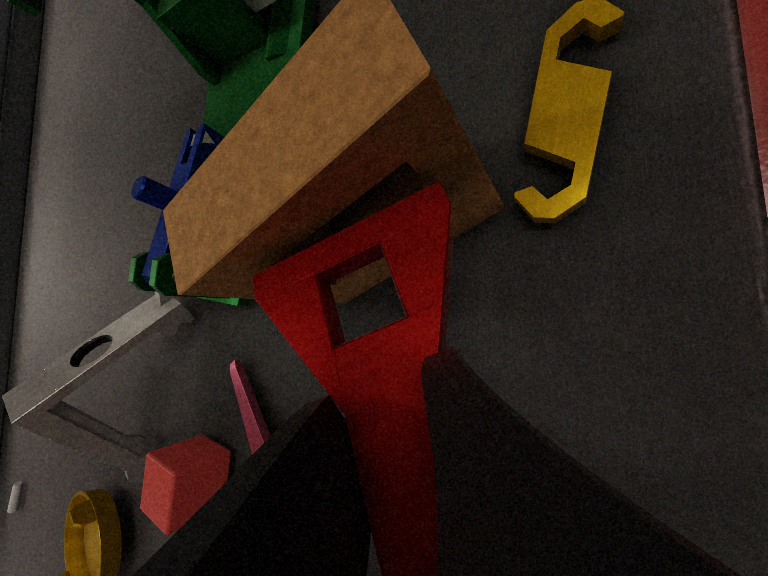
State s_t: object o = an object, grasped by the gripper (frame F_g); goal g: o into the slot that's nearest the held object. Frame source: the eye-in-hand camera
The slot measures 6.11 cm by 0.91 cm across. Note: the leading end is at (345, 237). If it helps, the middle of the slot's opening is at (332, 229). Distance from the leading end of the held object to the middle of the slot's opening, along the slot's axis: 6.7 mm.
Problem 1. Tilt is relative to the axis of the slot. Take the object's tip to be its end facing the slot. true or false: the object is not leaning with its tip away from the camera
false
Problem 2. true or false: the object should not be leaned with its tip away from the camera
true
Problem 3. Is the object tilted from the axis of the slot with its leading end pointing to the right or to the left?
right
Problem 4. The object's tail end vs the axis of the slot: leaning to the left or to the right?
left
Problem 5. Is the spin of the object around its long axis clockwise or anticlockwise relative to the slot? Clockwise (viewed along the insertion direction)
clockwise
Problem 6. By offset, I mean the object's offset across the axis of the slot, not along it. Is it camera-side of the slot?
Yes.
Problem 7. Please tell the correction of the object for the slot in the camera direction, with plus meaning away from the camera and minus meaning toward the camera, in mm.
+4.8 mm
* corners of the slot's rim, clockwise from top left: (259, 274), (405, 161), (420, 175), (280, 277)
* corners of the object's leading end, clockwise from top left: (251, 275), (439, 179), (444, 198), (269, 284)
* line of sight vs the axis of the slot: 60 degrees
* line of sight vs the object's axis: 53 degrees
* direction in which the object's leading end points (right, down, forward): [-0.29, -0.85, 0.43]
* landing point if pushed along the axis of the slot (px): (338, 218)
